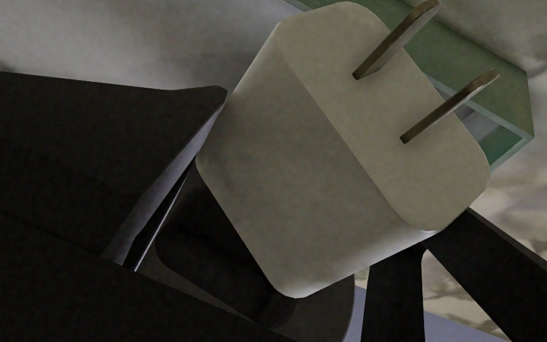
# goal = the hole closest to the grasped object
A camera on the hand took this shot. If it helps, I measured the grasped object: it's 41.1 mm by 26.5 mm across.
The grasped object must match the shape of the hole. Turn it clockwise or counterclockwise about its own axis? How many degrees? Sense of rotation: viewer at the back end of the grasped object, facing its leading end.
27 degrees counterclockwise
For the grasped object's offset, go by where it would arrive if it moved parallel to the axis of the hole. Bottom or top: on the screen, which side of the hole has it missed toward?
top
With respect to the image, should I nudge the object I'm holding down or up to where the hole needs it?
down
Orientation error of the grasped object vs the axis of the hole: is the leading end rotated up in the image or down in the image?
up
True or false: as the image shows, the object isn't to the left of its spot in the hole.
False
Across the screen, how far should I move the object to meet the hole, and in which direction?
1.7 mm to the right
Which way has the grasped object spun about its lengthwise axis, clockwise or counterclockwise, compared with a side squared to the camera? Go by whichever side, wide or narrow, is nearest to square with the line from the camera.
clockwise
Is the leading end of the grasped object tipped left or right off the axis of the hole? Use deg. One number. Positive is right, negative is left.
-1
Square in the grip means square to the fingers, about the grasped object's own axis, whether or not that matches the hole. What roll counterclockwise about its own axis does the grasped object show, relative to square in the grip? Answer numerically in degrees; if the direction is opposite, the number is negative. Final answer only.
-35
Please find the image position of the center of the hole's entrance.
(237, 253)
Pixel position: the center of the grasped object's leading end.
(276, 202)
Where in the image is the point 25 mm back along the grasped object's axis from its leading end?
(333, 152)
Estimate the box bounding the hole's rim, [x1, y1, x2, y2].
[155, 185, 309, 328]
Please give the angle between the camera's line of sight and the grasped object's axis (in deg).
35
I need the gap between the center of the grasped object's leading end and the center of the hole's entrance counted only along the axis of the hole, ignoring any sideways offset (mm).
29.6
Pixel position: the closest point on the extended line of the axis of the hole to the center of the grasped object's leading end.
(283, 208)
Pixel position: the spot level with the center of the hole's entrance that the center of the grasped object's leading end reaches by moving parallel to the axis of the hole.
(231, 247)
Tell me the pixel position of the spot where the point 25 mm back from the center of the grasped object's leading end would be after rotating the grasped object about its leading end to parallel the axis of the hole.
(331, 146)
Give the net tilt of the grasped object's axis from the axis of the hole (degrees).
3
